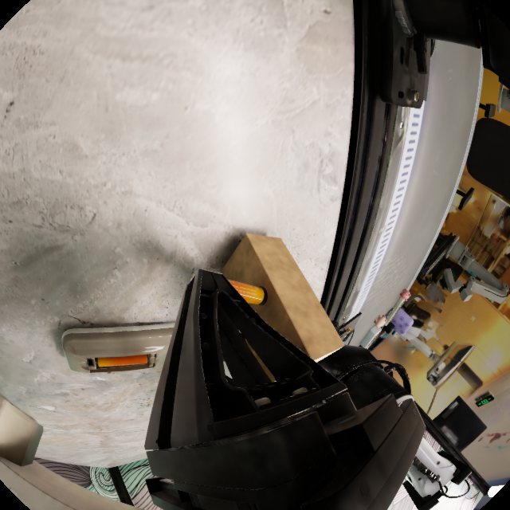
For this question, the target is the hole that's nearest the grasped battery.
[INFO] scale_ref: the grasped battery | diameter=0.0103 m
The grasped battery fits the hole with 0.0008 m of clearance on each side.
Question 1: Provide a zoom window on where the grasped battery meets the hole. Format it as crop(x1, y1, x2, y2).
crop(200, 230, 300, 330)
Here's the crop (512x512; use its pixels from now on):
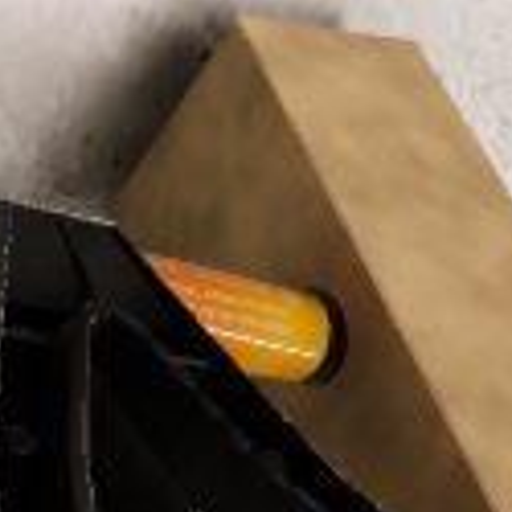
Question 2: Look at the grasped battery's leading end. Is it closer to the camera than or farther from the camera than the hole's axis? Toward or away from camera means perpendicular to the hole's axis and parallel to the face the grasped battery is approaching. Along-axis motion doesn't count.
Closer
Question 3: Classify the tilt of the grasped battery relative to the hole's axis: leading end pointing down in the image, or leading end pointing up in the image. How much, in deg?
Down, 12°
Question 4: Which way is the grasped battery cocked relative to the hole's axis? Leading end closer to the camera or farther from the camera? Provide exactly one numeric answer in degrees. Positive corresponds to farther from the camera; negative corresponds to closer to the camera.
2
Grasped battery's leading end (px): [302, 338]
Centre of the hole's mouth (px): [314, 337]
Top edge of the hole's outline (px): [310, 287]
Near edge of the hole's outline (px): [347, 334]
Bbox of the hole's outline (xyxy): [282, 287, 347, 386]
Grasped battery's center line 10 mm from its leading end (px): [236, 323]
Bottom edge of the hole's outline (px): [317, 386]
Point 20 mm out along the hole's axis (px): [174, 346]
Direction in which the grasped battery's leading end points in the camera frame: [0.74, 0.27, 0.61]
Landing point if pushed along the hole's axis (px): [323, 336]
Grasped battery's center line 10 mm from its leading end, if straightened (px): [233, 343]
